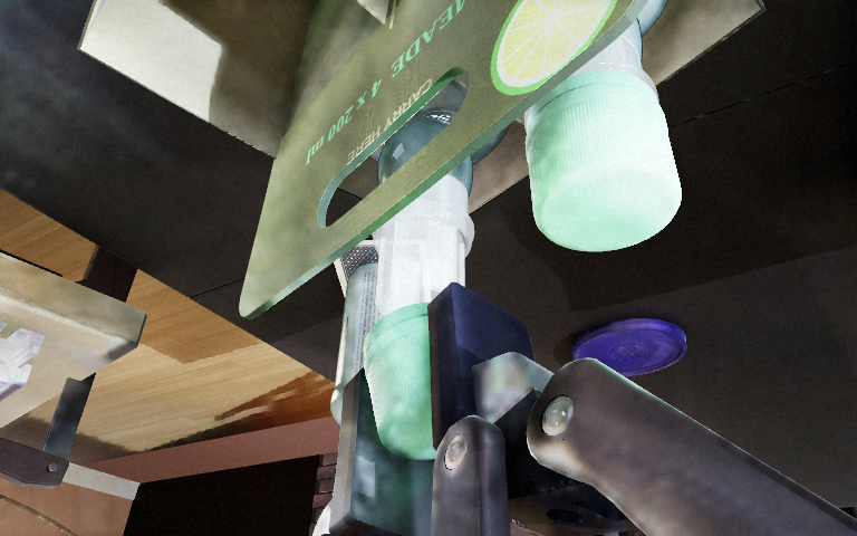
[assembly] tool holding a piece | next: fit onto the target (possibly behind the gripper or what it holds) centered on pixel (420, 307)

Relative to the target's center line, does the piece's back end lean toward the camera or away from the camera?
Toward

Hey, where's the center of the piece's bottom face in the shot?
(418, 340)

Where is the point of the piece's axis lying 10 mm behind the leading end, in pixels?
(428, 376)

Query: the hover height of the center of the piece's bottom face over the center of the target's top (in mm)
8.3

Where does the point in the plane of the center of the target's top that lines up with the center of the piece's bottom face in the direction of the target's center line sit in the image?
(420, 308)
